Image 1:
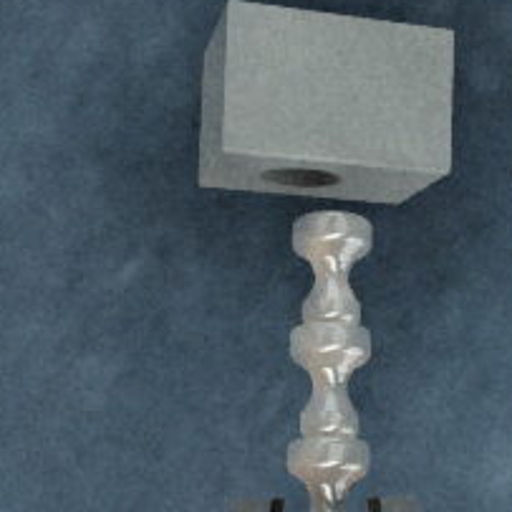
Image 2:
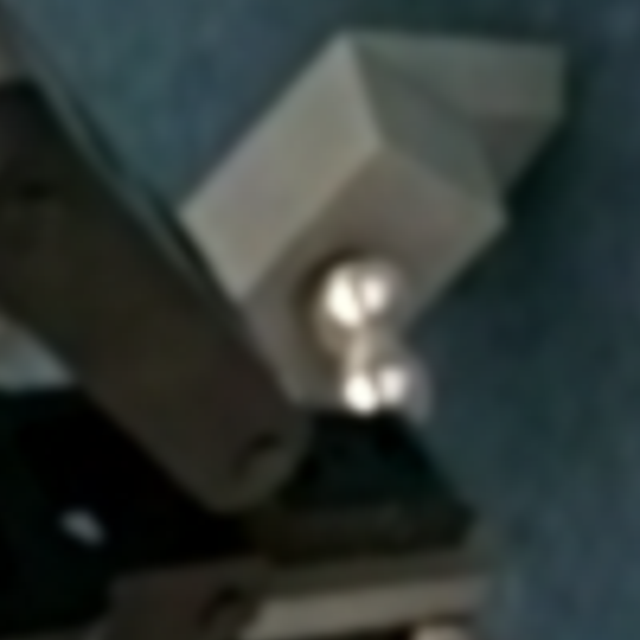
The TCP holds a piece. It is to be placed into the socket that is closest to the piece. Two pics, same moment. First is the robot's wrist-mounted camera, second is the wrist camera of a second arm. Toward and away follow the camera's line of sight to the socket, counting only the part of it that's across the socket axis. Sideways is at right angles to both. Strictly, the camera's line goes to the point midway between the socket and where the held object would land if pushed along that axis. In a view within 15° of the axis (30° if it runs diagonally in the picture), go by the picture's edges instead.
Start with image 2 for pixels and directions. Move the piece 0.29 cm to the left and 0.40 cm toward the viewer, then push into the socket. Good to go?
Not yet. That move goes the wrong way. Tilt the piece's back end 5 degrees to the right and 6 degrees away from the viewer, pivoting on its leading end. Shift the piece 0.29 cm to the left and 0.40 cm away from the viewer. Then push it straight in.
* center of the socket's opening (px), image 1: (300, 177)
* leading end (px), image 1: (332, 221)
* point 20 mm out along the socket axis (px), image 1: (295, 314)
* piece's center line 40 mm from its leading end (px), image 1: (329, 498)
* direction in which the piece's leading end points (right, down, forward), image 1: [0.00, -0.98, 0.20]
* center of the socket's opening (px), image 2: (335, 294)
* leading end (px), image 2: (361, 298)
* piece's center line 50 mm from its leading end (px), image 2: (425, 593)
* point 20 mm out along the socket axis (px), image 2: (372, 410)
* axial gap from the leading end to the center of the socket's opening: 0.64 cm
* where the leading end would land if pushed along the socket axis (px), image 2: (349, 261)
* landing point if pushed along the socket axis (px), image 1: (333, 178)
